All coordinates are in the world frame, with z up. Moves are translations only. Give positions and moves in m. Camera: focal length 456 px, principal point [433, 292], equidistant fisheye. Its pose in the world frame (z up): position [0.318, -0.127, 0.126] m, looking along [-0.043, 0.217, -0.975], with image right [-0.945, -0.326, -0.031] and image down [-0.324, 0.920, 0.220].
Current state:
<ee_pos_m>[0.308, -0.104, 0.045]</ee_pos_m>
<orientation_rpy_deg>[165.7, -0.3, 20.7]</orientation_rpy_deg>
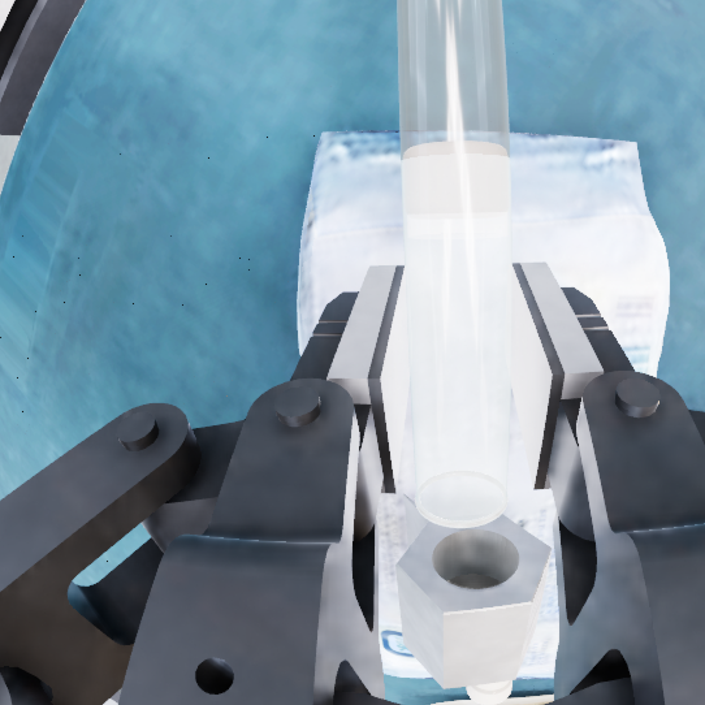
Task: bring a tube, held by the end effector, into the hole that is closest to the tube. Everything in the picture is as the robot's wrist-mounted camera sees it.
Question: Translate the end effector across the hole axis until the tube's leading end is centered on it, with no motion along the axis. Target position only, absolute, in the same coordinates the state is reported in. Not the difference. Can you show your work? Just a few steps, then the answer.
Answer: Now at [0.308, -0.104, 0.045]
Move by [-0.004, -0.001, -0.005]
x: 0.308 - 0.004 = 0.304
y: -0.104 - 0.001 = -0.105
z: 0.045 - 0.005 = 0.040
Final answer: [0.304, -0.105, 0.040]
